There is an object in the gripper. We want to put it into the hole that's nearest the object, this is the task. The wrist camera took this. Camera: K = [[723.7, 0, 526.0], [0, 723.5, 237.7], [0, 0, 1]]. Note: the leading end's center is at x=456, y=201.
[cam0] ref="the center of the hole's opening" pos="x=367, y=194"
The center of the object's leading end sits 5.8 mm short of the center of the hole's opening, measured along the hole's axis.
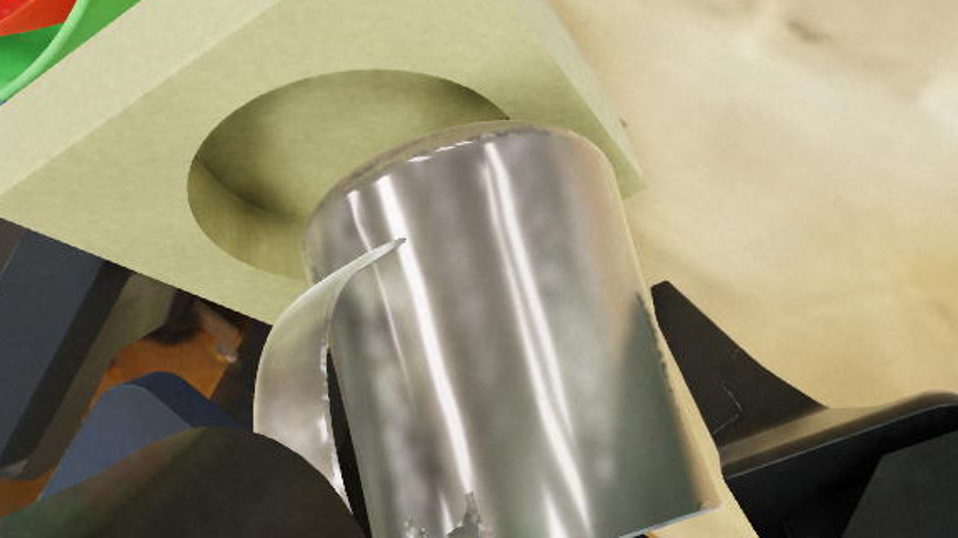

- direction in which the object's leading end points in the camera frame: [-0.29, -0.87, 0.40]
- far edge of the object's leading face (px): x=460, y=258
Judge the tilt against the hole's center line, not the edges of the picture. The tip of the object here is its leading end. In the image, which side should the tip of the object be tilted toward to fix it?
Right
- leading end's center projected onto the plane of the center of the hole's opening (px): x=452, y=183
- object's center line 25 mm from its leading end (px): x=483, y=292
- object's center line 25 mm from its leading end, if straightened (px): x=477, y=287
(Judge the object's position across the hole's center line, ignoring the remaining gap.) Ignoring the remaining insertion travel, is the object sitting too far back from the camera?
Yes.
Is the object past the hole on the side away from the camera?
Yes
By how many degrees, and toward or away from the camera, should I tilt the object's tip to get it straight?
9 degrees, away from the camera.
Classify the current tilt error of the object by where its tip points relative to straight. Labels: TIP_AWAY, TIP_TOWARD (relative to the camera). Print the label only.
TIP_TOWARD
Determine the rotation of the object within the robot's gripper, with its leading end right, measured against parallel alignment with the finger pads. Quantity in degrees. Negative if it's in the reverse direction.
0
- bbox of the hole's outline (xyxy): [187, 69, 525, 282]
